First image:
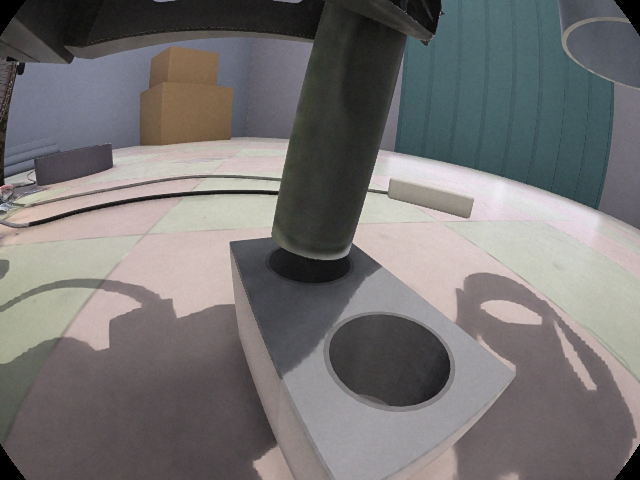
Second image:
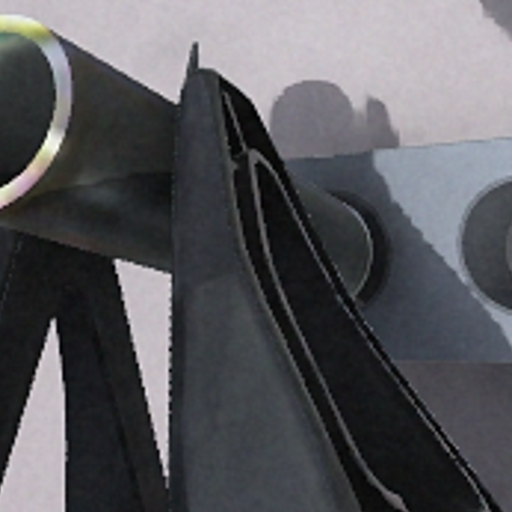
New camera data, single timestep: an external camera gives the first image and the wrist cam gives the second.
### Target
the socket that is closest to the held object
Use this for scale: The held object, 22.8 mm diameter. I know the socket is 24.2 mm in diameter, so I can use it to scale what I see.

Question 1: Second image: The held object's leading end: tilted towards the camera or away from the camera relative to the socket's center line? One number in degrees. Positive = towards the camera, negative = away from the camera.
-2
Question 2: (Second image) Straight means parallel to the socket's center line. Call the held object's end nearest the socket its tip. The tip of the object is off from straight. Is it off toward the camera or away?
away
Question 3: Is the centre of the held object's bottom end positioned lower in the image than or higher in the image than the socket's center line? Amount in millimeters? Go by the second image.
0.1 mm lower
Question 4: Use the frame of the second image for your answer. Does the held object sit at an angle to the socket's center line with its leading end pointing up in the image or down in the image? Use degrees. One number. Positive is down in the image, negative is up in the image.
8
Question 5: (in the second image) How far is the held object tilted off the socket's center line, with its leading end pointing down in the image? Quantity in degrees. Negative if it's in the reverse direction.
8
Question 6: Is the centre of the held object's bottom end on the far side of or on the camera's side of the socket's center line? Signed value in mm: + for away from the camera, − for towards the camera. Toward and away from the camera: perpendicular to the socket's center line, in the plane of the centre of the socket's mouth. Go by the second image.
0.1
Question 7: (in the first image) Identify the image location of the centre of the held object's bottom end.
(310, 240)
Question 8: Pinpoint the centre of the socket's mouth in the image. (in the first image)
(309, 260)
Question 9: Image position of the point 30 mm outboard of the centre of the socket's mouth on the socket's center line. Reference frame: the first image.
(317, 157)
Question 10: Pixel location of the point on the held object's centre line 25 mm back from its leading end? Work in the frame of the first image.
(331, 154)
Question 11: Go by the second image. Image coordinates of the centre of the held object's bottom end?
(316, 254)
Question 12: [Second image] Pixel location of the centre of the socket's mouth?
(330, 254)
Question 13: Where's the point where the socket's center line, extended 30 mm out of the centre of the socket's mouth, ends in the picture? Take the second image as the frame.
(261, 252)
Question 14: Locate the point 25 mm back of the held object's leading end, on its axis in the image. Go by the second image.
(263, 231)
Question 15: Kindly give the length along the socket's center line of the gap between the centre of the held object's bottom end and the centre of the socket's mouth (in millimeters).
6.5
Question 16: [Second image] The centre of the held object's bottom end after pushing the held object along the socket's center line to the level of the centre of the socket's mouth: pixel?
(330, 255)
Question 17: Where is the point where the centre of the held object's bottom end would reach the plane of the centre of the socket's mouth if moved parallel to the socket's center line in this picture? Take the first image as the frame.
(309, 260)
